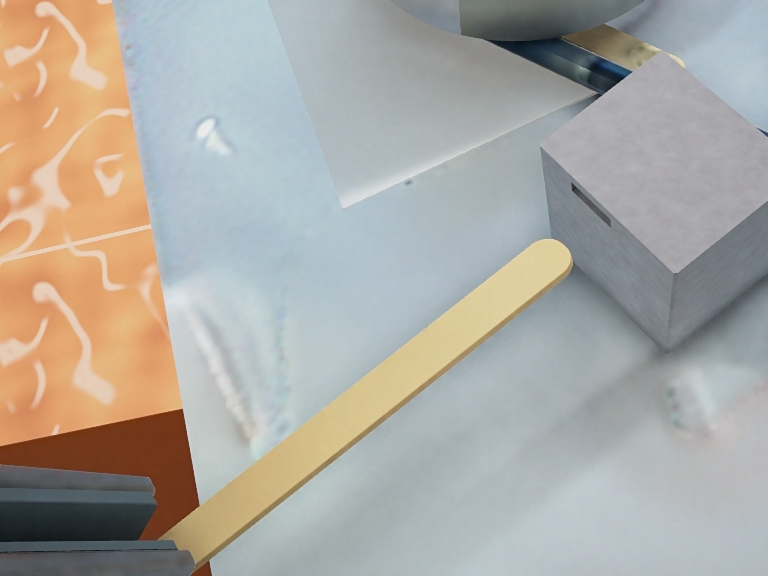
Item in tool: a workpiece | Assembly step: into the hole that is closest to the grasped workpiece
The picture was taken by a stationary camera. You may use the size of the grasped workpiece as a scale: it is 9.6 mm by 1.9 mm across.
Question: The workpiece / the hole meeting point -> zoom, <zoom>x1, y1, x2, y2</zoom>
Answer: <zoom>410, 110, 710, 410</zoom>
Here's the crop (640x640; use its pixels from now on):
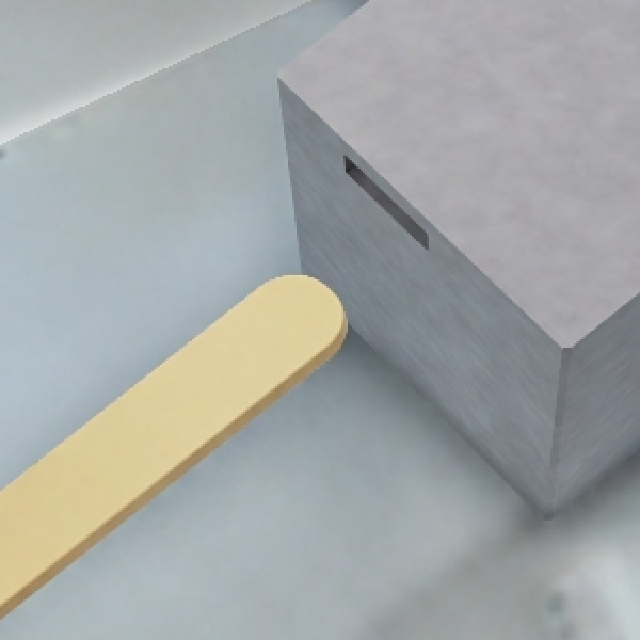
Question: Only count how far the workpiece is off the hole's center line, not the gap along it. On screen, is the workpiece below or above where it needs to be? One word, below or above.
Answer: below
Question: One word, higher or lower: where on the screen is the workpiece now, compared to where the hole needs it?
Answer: lower
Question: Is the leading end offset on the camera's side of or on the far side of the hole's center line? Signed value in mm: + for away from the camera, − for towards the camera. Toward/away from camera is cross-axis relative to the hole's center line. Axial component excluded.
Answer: -0.9
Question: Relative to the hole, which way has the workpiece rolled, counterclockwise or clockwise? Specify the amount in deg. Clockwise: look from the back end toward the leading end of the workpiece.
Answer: counterclockwise, 14°
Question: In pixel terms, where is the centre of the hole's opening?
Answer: (385, 202)
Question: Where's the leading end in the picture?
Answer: (330, 293)
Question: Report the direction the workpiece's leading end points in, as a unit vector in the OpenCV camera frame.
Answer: [0.79, -0.61, 0.08]
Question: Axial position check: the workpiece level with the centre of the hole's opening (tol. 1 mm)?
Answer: no
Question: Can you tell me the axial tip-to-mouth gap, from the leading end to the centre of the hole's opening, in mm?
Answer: 9.3 mm
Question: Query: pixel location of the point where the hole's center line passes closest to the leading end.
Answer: (305, 265)
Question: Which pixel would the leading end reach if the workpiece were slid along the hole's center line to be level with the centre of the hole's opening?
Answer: (411, 229)
